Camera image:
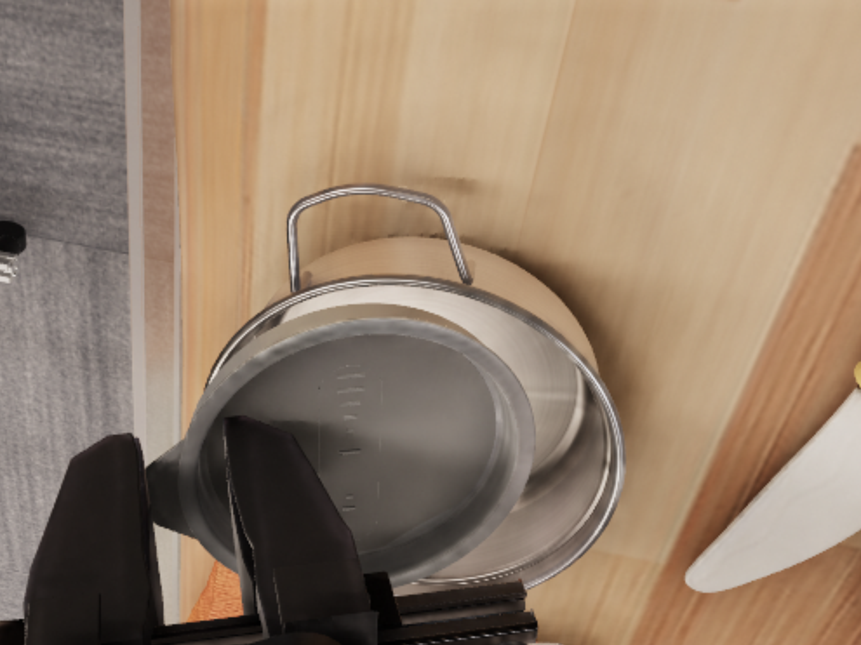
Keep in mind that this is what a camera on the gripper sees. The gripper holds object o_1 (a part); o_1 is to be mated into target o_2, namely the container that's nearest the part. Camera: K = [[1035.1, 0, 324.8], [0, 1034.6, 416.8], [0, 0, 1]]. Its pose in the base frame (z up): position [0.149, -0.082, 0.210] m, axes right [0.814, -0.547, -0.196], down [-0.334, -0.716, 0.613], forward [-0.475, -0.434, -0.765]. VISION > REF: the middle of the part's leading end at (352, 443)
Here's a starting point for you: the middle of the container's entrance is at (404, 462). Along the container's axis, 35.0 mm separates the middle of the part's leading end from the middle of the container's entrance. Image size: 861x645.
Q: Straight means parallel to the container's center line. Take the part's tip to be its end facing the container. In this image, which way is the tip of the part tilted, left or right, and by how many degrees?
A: Left, 20 degrees

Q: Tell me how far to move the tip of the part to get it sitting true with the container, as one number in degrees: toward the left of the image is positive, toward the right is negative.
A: -20°

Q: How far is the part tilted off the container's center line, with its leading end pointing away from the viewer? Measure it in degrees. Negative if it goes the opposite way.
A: 4

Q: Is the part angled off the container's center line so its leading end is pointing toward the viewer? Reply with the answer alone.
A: no

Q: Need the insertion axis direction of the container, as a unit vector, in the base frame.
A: [0.00, 0.00, -1.00]

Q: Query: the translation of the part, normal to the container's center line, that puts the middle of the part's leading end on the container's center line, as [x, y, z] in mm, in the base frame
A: [-13.3, -31.5, 0.0]

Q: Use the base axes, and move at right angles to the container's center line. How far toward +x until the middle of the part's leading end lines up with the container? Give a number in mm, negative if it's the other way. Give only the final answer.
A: -13.3

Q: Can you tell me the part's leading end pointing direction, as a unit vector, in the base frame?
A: [-0.29, 0.18, -0.94]

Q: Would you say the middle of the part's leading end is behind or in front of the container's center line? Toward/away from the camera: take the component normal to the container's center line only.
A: in front

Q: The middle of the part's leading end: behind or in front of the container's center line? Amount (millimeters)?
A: in front, 32.2 mm

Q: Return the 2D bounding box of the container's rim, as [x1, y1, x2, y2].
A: [208, 286, 615, 600]

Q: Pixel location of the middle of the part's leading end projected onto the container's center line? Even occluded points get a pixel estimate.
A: (381, 574)

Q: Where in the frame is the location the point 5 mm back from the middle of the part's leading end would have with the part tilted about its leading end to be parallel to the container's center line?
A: (347, 461)

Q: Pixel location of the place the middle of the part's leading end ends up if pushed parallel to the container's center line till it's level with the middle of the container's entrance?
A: (381, 338)

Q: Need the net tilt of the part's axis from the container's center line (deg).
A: 20°
